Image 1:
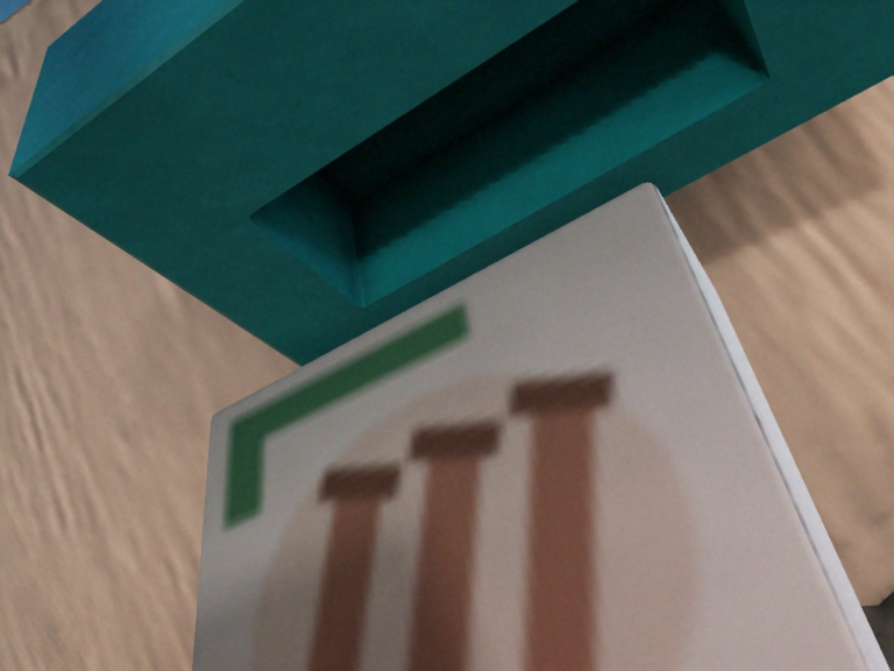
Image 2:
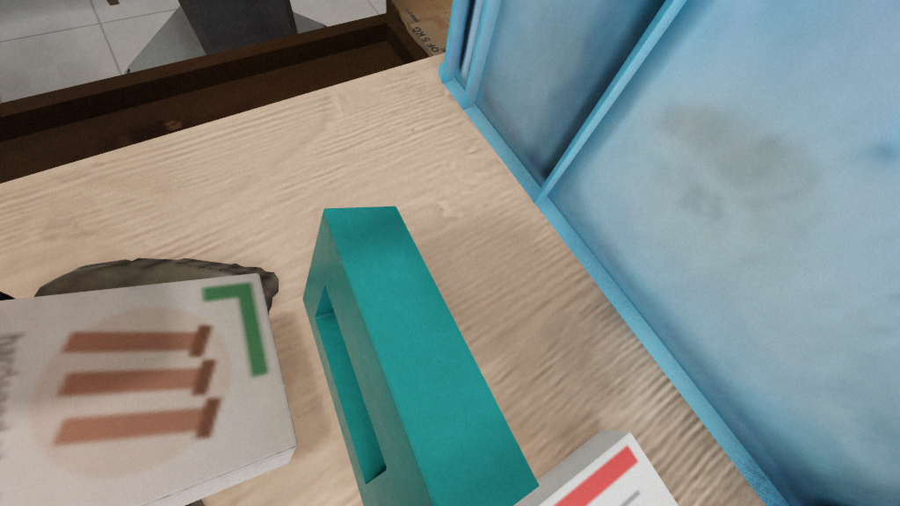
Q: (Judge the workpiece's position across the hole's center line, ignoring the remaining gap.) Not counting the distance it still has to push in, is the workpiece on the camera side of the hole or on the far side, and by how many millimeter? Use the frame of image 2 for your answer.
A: On the far side, 16 mm.
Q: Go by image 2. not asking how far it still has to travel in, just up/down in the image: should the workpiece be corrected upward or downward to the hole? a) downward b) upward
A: a
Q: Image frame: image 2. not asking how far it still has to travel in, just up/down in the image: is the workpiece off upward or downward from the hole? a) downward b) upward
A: b
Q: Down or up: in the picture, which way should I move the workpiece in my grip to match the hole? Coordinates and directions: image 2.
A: down
